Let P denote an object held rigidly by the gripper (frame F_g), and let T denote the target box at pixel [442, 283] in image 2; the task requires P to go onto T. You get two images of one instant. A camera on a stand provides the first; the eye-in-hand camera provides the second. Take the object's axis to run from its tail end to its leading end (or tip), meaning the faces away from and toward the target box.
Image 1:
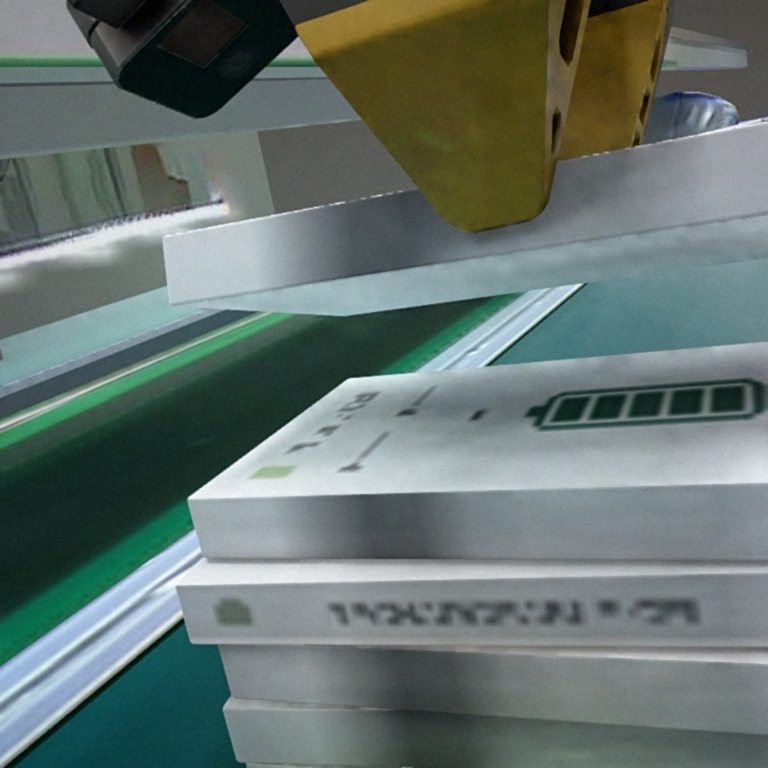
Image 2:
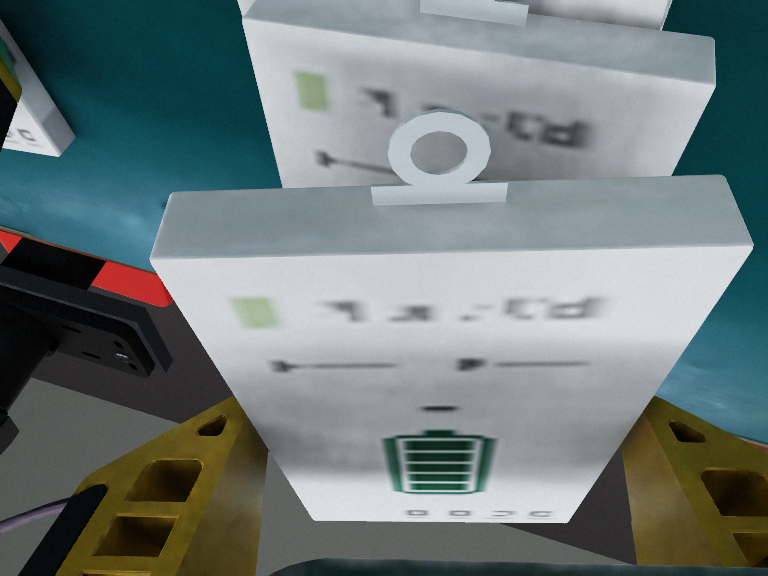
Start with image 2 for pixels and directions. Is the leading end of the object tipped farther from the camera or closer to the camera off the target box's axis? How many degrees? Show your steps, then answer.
Leading end at x=437, y=388
10 mm back along its center line: x=438, y=430
If it were straight, that would be at x=427, y=428
The difference has a component of 0.6 px closer to the camera
At about 1.66 px/mm, that's 0.6 / 1.66 = 0.4 mm
Its tail end leans asin(0.4 / 10) = 2° that way, so its leading end points farther from the camera
=> Farther, 2 degrees

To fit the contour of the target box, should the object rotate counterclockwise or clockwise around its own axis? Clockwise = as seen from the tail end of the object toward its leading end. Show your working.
Across its leading end, its midline runs from x=270, y=389 to x=611, y=387
Matched to the target box, that would run from x=269, y=386 to x=609, y=390
So it's rolled about 2° counterclockwise
=> Clockwise

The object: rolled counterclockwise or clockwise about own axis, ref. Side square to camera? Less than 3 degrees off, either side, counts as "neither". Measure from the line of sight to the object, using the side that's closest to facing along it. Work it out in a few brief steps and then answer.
Across its leading end, its midline runs from x=270, y=389 to x=611, y=387
Square to the camera, that would run from x=271, y=390 to x=612, y=386
So it's rolled about 1° clockwise
=> neither

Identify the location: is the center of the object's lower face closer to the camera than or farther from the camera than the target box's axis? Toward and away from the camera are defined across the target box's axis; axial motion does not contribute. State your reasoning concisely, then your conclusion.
Image 2: leading end at x=437, y=388, target box at x=442, y=283
Image 1: leading end at x=564, y=270, target box at x=563, y=409
Let g be the gap along the axis, d the offset away from image 2's camera, and s the offset to the right in image 2
s ≈ 5.6 mm
In image 2 it looks 23.6 mm out along the axis: 0.82 g + 0.57 d - 0.01 s = 23.6
In image 1 it looks 4.0 mm across the axis (right is positive): 0.95 d + 0.31 s = 4.0
Solving: g = 27.2 mm, d = 2.4 mm
=> Farther

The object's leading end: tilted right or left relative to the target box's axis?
Left

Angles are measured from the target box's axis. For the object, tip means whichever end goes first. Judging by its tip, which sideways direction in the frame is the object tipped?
Left

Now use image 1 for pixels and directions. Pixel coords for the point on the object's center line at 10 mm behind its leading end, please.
x=559, y=219

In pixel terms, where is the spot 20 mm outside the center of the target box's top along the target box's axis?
x=549, y=312

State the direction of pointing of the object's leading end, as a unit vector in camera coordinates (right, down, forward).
[0.11, 0.99, 0.01]

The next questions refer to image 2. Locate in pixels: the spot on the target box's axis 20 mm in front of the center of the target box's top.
x=422, y=351

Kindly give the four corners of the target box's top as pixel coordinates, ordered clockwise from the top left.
x=236, y=15, x=721, y=83, x=549, y=423, x=324, y=366

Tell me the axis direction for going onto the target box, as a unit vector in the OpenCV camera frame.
[0.28, -0.80, 0.54]

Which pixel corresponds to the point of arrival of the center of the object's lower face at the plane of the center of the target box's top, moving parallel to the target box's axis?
x=462, y=294

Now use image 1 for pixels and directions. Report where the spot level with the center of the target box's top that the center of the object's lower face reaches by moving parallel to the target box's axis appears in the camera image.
x=582, y=400

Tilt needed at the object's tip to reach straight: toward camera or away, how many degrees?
Away, 14°

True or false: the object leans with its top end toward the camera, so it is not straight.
False
